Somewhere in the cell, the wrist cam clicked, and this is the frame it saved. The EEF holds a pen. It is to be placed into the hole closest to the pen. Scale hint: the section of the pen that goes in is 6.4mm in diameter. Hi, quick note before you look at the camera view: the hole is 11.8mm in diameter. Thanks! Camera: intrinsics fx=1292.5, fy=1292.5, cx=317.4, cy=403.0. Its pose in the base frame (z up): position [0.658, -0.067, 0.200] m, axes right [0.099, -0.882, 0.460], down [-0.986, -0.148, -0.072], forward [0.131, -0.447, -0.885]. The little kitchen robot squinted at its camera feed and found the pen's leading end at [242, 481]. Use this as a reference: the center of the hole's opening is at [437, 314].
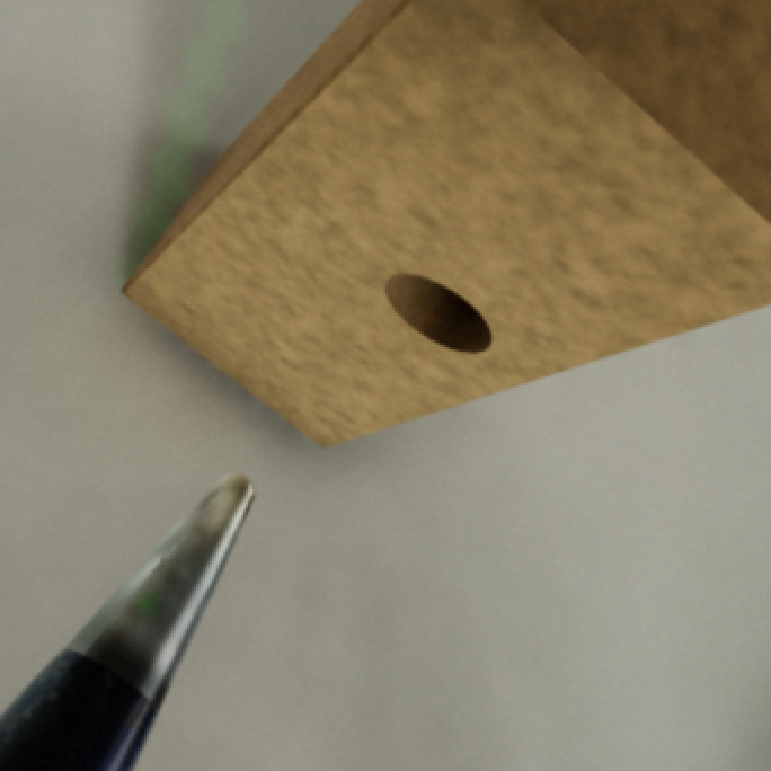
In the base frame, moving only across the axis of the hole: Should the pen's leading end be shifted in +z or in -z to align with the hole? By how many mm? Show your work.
Move right ≈ 6.2 mm, along [-0.46, -0.81, 0.36]
Move away from the camera ≈ 13.6 mm, along [-0.18, -0.31, -0.93]
z: 6.2 × 0.36 + 13.6 × -0.93 = -10.4 mm
Answer: -z, 10.4 mm

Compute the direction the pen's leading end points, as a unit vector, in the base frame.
[0.85, -0.52, -0.11]

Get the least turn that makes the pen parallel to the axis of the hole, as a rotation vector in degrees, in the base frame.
[-3, -5, 2]

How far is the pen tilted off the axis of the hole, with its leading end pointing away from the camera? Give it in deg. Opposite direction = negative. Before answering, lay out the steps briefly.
If it were straight, the pen would be seen about 75° from end-on
It's seen about 69° from end-on
Its back end leans 75 - 69 = 6° toward the camera, so its leading end points away from the camera
Answer: 6

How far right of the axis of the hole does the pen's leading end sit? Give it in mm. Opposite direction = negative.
-6.2

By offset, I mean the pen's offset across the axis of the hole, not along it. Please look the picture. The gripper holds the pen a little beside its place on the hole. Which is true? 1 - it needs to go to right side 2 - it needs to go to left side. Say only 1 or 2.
1

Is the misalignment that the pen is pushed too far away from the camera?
No

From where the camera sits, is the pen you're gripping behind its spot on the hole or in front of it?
In front

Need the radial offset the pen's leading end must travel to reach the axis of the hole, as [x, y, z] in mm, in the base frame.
[-5.3, -9.3, -10.5]
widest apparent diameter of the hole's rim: 122 px
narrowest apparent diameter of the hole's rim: 53 px
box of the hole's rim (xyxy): [385, 273, 491, 353]
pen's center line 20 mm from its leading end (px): [100, 695]
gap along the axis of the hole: 28.2 mm
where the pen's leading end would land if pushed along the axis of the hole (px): [418, 219]
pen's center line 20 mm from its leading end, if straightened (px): [97, 698]
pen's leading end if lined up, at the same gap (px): [283, 555]
